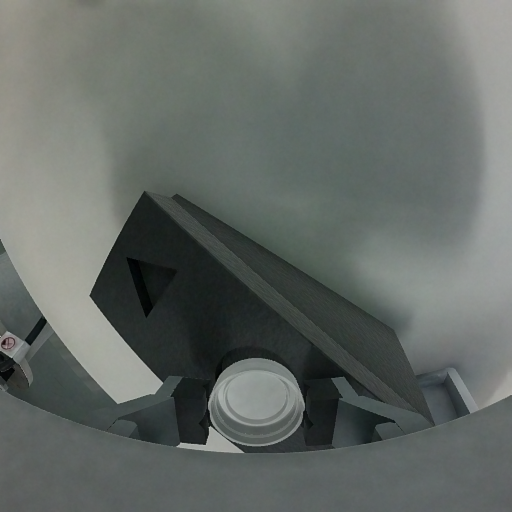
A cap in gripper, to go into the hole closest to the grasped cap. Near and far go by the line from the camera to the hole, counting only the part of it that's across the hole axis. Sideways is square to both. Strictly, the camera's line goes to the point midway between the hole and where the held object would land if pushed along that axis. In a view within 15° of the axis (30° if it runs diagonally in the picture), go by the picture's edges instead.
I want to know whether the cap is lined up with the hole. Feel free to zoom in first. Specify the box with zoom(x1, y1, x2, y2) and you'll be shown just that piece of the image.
zoom(170, 290, 340, 460)
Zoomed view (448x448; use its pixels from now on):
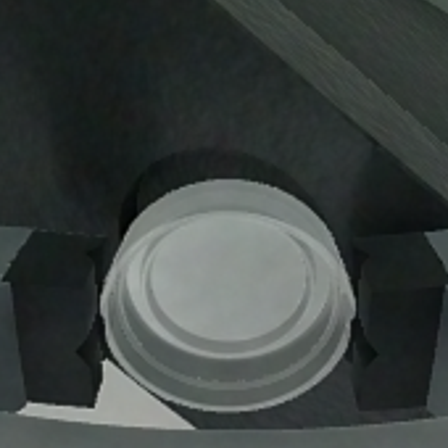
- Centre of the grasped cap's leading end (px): (228, 276)
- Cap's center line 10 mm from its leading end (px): (227, 313)
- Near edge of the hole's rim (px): (266, 161)
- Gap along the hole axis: 4.3 mm
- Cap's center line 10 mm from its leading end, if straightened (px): (207, 315)
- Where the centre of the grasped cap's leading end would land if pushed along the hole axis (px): (236, 261)

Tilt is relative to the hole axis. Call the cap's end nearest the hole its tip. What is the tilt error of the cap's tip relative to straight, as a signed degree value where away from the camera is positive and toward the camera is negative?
+9°

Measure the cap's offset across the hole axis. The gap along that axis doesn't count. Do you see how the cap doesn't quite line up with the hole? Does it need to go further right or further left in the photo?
It needs to go further left.

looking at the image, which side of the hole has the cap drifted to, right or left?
right

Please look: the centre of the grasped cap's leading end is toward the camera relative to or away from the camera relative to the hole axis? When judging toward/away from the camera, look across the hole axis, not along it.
Away
